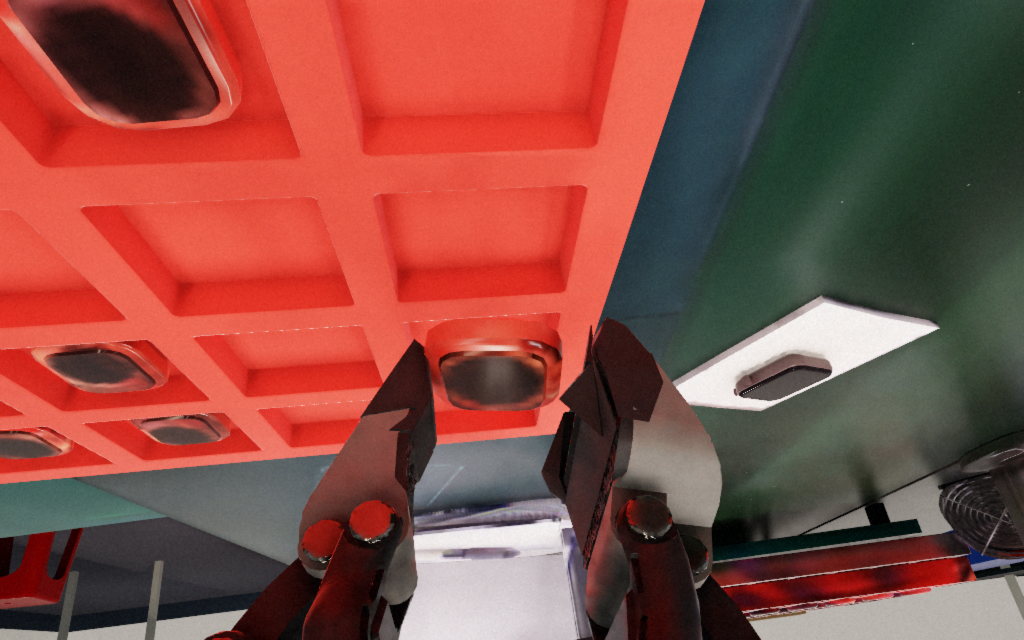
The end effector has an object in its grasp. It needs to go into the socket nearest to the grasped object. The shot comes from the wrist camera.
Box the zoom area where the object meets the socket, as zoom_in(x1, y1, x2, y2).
zoom_in(260, 0, 710, 450)
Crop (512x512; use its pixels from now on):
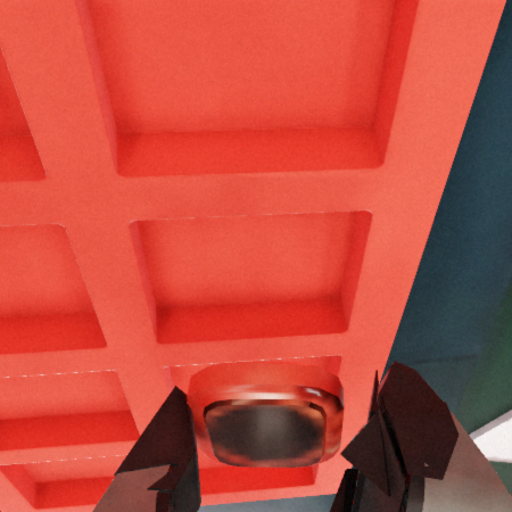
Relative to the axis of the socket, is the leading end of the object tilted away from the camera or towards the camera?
Away
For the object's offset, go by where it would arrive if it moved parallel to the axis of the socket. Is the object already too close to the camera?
No
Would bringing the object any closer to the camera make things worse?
No
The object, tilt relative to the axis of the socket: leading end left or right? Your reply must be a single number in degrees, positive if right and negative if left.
8
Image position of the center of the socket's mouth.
[253, 285]
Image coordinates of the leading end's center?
[267, 399]
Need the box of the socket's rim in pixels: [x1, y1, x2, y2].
[128, 209, 380, 346]
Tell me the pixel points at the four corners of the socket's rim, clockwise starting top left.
[128, 221], [380, 209], [346, 333], [152, 346]
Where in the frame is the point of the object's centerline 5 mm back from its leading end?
[267, 419]
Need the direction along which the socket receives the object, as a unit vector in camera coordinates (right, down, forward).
[-0.12, -0.88, 0.46]
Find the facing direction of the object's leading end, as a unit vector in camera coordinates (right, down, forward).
[0.02, -0.86, 0.51]
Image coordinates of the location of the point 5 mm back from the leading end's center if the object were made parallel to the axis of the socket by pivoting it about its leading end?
[270, 420]
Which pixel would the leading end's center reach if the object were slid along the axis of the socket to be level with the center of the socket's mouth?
[254, 287]
